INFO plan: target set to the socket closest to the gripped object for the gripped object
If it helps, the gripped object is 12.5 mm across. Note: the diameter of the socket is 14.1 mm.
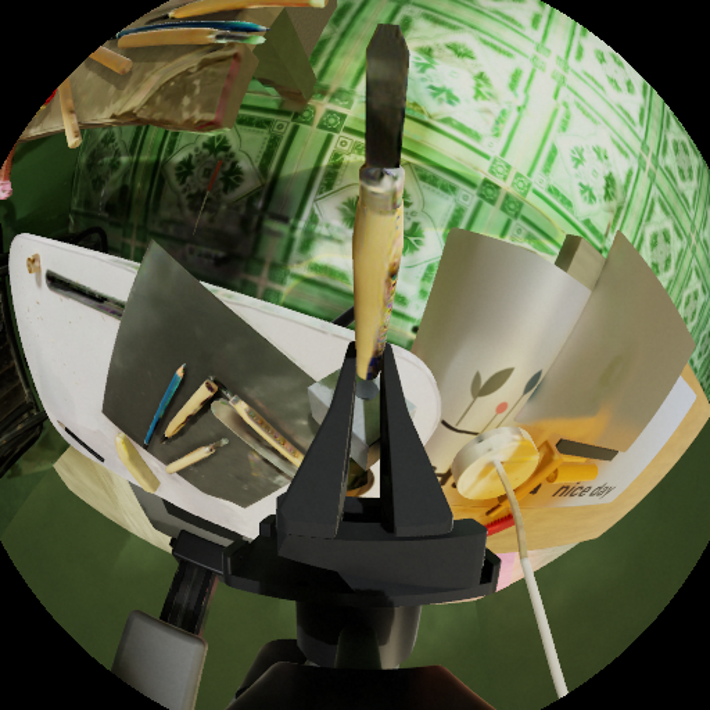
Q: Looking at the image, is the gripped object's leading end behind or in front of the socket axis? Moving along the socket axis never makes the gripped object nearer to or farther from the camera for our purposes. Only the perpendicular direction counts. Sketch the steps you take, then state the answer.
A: Leading end at [368, 369], socket at [366, 389]
Gap along the axis ≈ 13.4 mm
Pushed straight in, it lands at [366, 386]
Its miss has a component of 3.7 px away from the viewer
Scale that way ≈ 1.36 px/mm
Offset = 3.7 / 1.36 = 2.7 mm
Answer: Behind

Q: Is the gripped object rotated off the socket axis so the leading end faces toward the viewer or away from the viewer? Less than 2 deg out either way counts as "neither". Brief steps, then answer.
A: If it were straight, the gripped object would be seen about 44° from end-on
It's seen about 20° from end-on
Its tail end leans 44 - 20 = 24° toward the viewer, so its leading end points away from the viewer
Answer: Away
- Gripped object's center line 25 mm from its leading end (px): [369, 350]
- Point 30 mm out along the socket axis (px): [369, 349]
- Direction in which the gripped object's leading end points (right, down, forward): [0.02, 0.39, 0.92]
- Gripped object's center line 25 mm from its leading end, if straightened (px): [370, 332]
